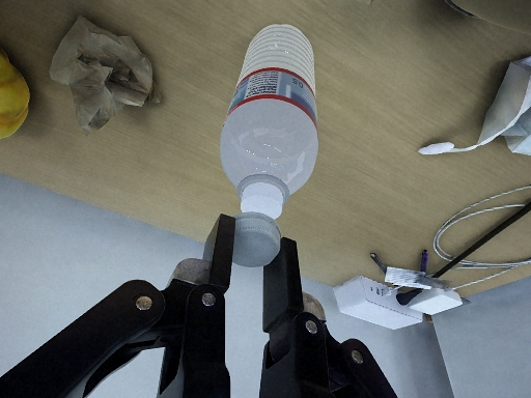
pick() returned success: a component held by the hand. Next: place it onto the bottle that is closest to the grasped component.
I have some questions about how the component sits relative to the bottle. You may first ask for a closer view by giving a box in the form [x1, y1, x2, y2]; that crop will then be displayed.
[200, 170, 310, 280]
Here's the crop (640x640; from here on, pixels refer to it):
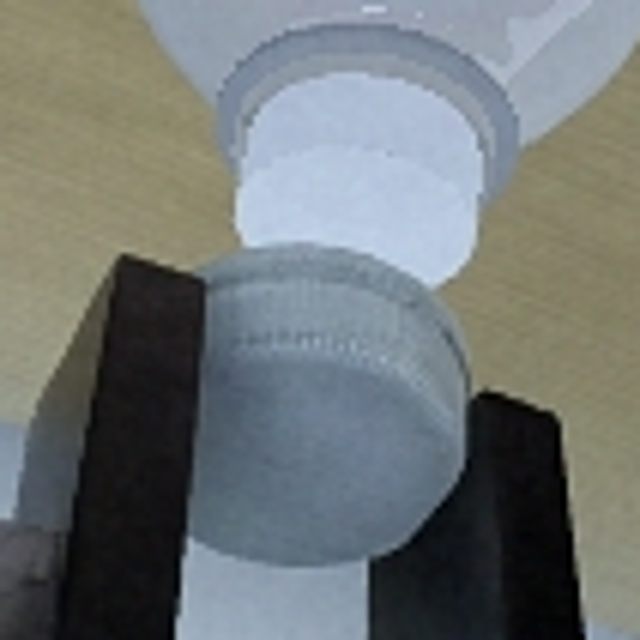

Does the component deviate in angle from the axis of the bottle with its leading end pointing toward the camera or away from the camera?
Away

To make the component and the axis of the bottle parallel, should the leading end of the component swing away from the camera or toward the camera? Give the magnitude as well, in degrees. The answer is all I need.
Toward, 10°

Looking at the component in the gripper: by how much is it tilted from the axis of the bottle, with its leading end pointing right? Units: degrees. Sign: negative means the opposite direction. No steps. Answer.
-3
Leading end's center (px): (303, 365)
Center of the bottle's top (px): (354, 228)
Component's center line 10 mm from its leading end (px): (297, 455)
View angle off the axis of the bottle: 51°
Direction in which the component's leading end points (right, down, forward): [0.01, -0.63, 0.77]
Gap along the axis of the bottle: 0.0160 m
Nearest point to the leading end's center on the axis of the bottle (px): (336, 373)
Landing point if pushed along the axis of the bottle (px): (323, 220)
